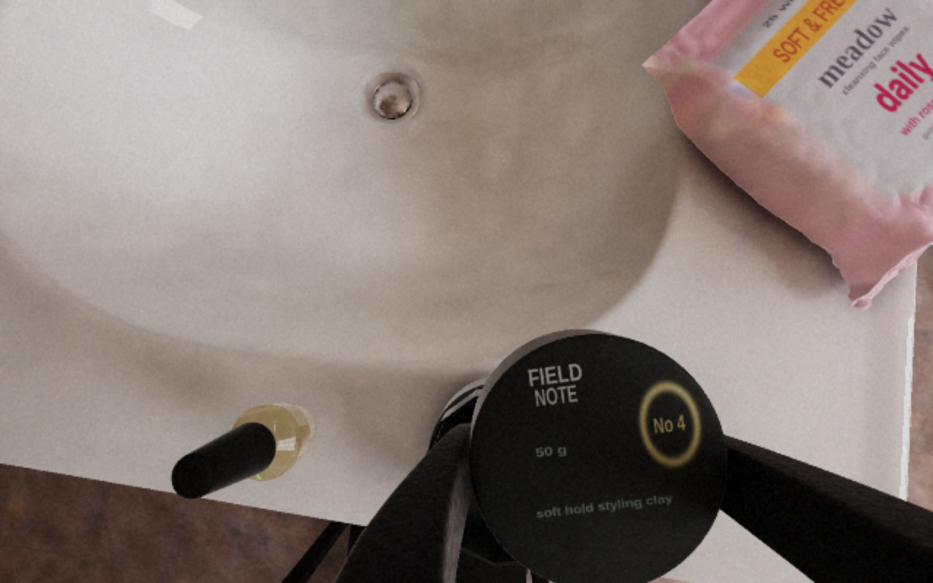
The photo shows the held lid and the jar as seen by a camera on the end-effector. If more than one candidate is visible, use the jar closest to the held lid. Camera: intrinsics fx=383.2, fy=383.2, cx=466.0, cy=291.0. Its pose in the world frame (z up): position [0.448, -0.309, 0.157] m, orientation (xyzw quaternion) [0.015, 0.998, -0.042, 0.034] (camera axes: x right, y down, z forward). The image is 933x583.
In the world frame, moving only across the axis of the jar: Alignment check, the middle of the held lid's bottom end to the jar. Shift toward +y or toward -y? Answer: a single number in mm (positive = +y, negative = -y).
21.0
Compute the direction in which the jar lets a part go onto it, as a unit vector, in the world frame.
[0.00, 0.00, -1.00]
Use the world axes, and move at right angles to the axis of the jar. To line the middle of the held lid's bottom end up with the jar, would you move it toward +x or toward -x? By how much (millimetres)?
+x, 24.9 mm
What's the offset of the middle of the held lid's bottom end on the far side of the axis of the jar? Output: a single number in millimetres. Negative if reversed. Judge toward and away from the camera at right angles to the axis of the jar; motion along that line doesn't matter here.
-12.8
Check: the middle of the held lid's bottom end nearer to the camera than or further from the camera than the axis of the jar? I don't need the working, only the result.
nearer
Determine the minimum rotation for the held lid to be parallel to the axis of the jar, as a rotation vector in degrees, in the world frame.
[4, 2, 0]
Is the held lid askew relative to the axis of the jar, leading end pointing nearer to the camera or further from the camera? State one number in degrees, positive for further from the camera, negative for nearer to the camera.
-4
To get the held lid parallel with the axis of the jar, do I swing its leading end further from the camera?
yes
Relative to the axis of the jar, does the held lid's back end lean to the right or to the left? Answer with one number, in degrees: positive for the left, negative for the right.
-1
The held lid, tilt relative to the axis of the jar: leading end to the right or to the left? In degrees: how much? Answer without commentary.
left, 1 degree
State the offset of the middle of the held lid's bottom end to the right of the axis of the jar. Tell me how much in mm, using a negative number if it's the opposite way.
30.0
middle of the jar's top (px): x=505, y=478
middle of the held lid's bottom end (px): x=579, y=438
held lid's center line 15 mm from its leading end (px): x=593, y=456
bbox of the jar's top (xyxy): [423, 392, 591, 566]
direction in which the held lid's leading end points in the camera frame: [0.03, 0.01, 1.00]
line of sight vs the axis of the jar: 21 degrees
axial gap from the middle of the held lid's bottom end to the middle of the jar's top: 21.3 mm
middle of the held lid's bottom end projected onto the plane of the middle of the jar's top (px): x=567, y=421
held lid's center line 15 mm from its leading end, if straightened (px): x=591, y=453
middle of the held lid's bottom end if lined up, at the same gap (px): x=507, y=503
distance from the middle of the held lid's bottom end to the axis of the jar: 32.6 mm
